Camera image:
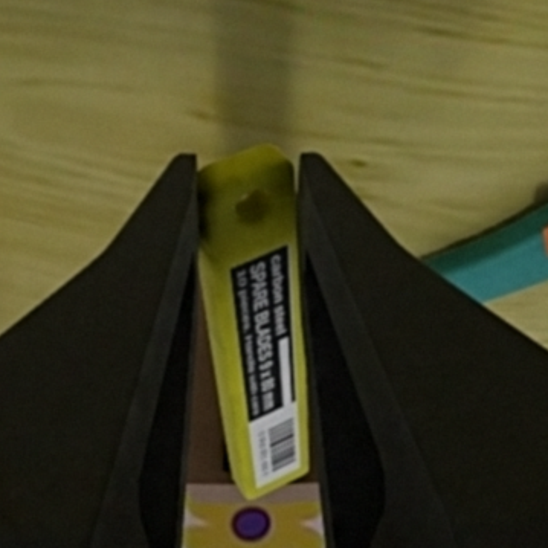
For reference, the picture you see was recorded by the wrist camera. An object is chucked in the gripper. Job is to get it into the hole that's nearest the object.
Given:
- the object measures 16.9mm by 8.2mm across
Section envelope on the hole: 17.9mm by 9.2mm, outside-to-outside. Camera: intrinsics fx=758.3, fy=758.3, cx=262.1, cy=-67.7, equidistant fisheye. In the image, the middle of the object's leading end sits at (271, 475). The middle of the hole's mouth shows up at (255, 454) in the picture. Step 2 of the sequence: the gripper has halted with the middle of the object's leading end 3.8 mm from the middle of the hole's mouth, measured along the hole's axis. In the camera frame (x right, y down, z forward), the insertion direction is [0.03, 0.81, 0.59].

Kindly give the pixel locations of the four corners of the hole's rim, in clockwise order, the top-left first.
(218, 437), (291, 437), (292, 470), (218, 471)
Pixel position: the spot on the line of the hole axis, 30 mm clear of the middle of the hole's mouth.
(249, 421)
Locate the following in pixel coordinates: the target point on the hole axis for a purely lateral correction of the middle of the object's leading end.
(254, 451)
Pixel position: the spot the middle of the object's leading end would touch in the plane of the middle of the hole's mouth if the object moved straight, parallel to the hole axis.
(271, 479)
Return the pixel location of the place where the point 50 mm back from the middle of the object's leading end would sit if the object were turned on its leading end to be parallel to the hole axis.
(265, 419)
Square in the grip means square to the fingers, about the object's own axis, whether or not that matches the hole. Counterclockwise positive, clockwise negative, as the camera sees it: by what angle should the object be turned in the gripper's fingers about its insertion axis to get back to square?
-27.1°
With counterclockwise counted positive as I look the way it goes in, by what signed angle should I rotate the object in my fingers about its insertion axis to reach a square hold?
-27.1°
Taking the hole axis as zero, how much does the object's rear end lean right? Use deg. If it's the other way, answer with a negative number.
-1.0
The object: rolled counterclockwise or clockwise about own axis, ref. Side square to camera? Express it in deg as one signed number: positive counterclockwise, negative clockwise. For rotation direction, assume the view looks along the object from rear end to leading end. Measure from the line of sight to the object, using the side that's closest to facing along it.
24.7
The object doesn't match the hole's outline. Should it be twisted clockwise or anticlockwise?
clockwise
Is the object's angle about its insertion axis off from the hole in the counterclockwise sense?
Yes.
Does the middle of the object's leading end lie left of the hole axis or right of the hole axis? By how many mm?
right, 4.0 mm
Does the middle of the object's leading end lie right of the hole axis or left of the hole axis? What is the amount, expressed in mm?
right, 4.0 mm
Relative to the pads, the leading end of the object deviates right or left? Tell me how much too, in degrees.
right, 3.8 deg
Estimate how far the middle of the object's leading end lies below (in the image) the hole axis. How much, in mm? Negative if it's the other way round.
6.7
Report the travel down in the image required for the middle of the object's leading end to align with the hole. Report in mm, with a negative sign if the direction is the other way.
-6.7
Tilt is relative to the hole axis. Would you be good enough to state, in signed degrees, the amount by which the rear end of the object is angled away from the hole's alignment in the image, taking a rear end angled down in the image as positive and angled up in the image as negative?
-13.2°
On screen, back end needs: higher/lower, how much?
Lower, 13.2°
